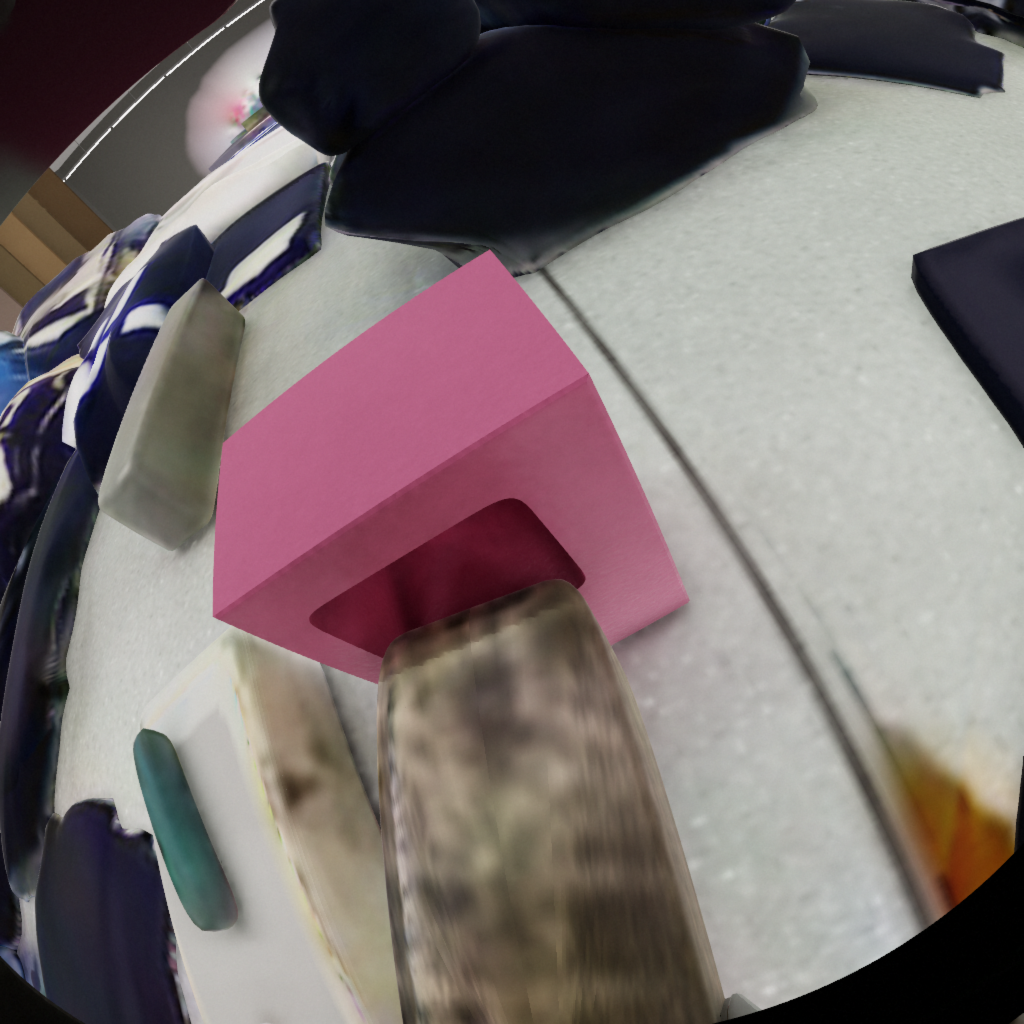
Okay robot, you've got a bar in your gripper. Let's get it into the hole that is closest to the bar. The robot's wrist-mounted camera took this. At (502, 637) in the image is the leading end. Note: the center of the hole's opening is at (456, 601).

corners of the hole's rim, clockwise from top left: (298, 619), (514, 488), (591, 582), (419, 673)
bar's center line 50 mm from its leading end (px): (541, 838)
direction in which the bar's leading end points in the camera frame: [-0.16, -0.69, 0.70]
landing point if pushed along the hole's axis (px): (497, 624)
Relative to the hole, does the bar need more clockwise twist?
No.
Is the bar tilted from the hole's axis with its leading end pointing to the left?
no
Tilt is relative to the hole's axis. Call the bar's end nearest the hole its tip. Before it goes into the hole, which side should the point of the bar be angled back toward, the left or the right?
It should be angled back toward the left.
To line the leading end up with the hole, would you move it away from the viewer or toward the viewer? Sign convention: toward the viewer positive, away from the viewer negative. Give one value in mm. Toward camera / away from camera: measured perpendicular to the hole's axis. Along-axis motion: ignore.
+17.0
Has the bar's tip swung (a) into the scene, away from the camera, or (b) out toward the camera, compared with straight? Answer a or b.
a
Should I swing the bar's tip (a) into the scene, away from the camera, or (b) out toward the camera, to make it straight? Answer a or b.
b
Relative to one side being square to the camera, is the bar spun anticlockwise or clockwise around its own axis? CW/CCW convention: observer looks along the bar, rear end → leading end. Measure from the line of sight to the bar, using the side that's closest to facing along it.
anticlockwise
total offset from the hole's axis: 18.5 mm
